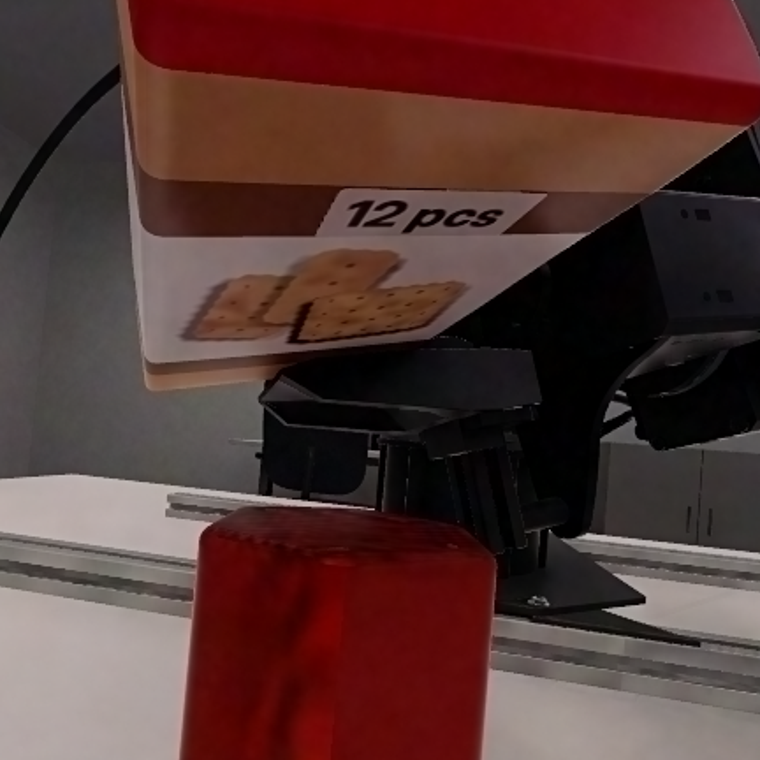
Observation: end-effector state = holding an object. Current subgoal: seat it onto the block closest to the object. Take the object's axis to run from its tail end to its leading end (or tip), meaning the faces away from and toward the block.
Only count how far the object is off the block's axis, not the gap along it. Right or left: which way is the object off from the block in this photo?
It's off to the left.
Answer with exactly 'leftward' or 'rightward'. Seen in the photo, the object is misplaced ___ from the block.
leftward
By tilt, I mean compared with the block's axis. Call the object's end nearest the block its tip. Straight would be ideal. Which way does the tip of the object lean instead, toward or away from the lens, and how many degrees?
Toward the lens, 6°
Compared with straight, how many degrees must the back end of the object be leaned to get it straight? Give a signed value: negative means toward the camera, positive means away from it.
-6°
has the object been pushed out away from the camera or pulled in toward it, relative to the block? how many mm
pulled in toward the camera, 10.1 mm
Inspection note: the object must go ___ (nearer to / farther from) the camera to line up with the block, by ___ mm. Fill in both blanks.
Farther from, 10.1 mm
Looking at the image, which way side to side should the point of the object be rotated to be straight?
Left
